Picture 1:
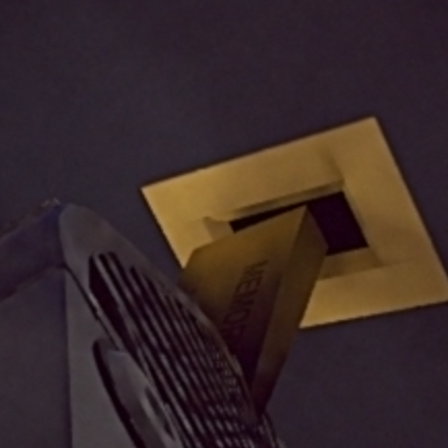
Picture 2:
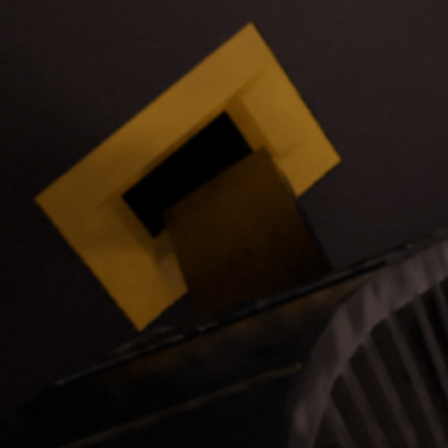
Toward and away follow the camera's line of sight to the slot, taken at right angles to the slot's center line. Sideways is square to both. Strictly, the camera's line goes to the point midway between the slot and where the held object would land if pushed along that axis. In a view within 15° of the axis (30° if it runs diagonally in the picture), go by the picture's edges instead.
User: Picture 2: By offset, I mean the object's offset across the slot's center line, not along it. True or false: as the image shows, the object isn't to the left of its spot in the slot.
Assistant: True
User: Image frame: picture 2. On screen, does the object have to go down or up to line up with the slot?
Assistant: Up
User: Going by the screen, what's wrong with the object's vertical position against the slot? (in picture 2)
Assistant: It's low
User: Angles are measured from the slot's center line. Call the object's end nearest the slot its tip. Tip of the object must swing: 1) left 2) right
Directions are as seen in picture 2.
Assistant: 1
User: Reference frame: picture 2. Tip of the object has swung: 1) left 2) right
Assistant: 2
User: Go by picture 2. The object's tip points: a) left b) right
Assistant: b
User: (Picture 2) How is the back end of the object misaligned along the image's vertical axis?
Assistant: Tilted down
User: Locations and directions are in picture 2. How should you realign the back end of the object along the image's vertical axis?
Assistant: Tilt it up
